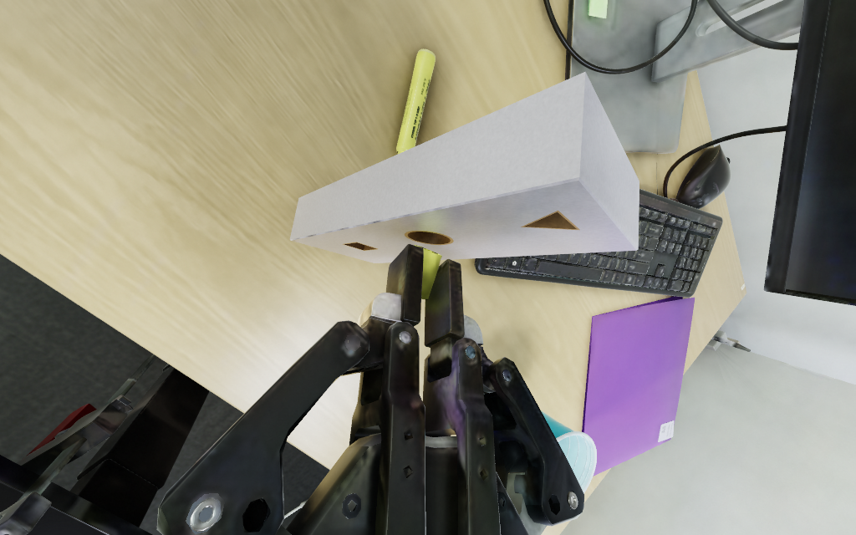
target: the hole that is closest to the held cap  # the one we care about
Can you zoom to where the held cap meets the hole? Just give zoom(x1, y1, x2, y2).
zoom(380, 200, 480, 300)
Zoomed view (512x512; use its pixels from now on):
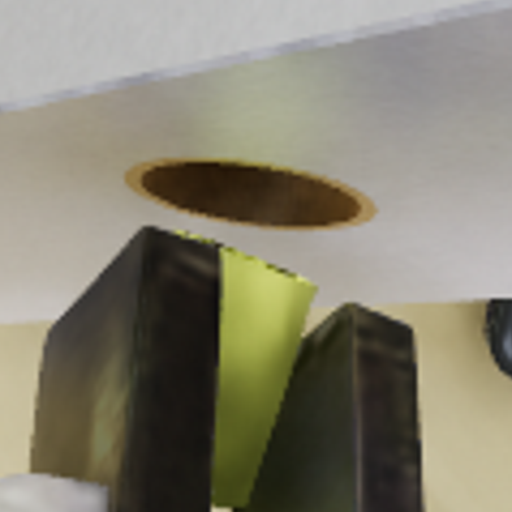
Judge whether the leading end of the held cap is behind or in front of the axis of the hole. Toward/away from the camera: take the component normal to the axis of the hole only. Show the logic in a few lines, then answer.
Leading end at (247, 256), hole at (250, 196)
Gap along the axis ≈ 7.0 mm
Pushed straight in, it lands at (257, 185)
Its miss has a component of 11.6 px toward the viewer
Scale that way ≈ 2.69 px/mm
Offset = 11.6 / 2.69 = 4.3 mm
So: In front
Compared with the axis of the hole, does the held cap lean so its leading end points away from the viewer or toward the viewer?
Toward
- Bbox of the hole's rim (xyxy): [140, 162, 361, 226]
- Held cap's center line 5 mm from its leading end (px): (227, 305)
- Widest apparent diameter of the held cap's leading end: 156 px
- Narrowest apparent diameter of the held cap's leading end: 7 px
